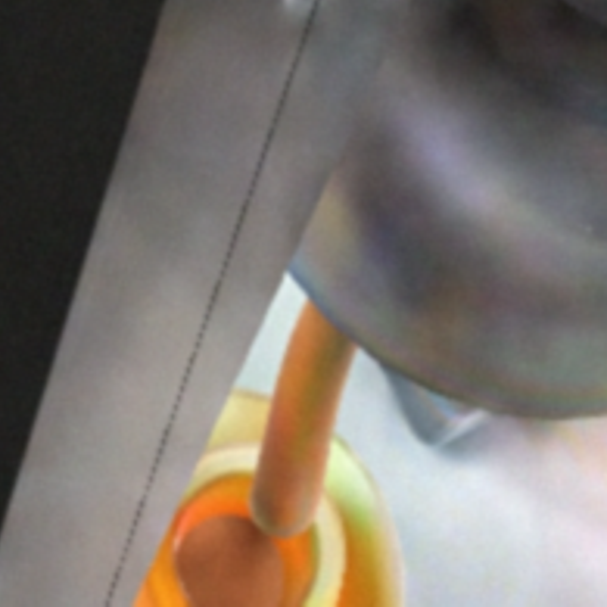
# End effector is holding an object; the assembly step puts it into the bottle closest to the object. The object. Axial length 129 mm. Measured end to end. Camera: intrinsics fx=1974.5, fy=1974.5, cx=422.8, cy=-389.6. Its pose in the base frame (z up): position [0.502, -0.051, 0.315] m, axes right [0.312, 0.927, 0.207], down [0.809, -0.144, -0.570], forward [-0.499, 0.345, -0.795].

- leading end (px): [281, 503]
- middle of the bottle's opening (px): [246, 549]
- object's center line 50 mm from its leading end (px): [386, 315]
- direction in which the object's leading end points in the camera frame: [-0.22, 0.63, 0.75]

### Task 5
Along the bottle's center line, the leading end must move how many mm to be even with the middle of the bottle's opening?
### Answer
Can't tell exactly when looking along the axis: about 0 to 15 mm. A look from the side would settle it.
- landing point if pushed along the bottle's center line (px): [264, 528]

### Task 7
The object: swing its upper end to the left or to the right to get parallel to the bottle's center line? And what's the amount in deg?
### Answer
left, 1°

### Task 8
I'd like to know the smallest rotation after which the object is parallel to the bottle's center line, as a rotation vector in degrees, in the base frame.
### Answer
[2, 4, 0]

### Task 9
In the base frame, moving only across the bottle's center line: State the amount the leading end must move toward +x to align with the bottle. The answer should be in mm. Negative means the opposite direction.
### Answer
1.4

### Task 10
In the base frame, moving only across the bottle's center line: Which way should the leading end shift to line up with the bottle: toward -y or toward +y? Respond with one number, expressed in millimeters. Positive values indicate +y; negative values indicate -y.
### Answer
-2.2

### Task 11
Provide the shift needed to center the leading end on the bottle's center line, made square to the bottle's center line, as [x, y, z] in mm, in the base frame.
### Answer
[1.4, -2.2, 0.0]

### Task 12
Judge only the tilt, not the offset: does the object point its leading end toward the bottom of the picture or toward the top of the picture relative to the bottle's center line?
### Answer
down

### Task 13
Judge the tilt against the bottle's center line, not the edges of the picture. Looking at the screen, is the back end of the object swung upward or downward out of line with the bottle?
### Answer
upward

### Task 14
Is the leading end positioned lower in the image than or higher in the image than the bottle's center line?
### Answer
higher
